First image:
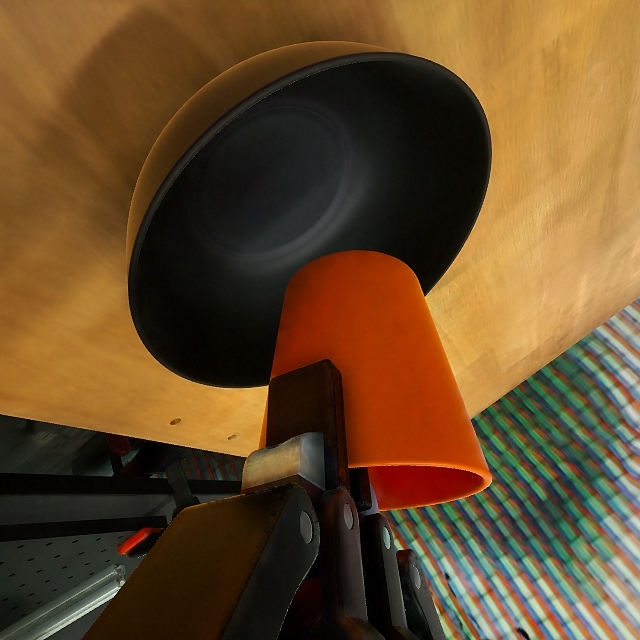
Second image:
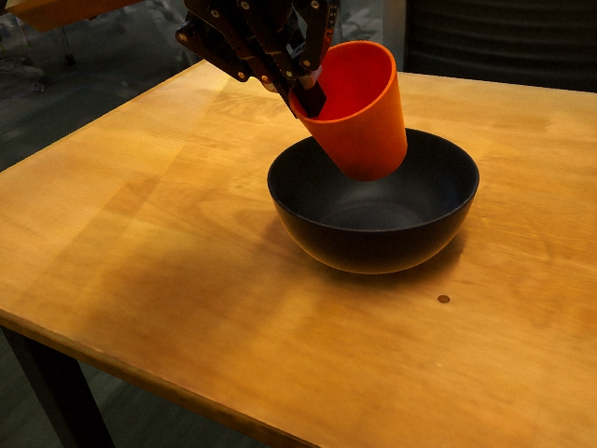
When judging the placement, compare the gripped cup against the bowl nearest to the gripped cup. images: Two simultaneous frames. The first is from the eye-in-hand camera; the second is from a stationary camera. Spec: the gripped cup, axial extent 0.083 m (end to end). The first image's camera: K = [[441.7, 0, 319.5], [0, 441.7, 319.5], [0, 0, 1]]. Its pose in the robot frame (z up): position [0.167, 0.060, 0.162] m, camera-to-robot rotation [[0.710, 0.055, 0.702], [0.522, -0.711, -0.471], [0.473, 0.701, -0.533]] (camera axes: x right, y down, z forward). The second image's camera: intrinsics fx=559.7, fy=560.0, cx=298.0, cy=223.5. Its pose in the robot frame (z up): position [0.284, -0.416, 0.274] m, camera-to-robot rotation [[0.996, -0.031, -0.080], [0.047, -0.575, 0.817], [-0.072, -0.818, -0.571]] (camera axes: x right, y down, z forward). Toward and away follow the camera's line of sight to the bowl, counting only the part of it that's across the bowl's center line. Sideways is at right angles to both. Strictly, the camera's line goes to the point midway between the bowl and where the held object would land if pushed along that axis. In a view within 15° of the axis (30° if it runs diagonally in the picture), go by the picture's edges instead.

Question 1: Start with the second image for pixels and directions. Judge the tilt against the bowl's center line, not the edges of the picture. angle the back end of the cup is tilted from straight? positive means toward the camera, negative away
+22°

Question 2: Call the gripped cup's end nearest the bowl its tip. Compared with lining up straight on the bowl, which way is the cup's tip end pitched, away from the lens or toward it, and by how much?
Away from the lens, 22°

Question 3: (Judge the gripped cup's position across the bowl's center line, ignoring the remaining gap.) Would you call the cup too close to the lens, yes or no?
Yes

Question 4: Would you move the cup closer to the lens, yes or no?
No

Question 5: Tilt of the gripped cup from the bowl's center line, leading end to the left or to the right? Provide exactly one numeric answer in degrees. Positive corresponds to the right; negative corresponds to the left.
+16
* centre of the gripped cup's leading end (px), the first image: (351, 289)
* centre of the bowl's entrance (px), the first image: (333, 266)
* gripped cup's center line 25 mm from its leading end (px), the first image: (355, 339)
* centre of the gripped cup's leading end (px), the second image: (373, 155)
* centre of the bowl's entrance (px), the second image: (370, 170)
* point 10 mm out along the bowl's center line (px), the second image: (370, 159)
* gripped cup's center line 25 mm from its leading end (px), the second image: (364, 135)
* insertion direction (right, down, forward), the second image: [0.07, 0.82, 0.57]
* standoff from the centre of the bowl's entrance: 14.2 mm
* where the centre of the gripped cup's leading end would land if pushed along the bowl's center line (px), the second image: (373, 170)
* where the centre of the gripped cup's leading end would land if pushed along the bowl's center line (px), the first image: (334, 268)
